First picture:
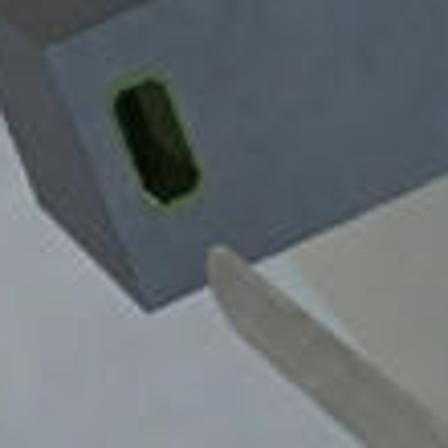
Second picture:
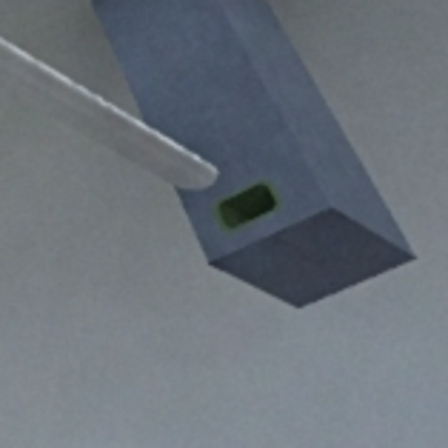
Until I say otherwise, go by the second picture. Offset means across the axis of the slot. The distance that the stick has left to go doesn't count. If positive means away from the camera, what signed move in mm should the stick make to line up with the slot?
+5.0 mm
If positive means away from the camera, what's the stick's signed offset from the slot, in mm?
-5.0 mm
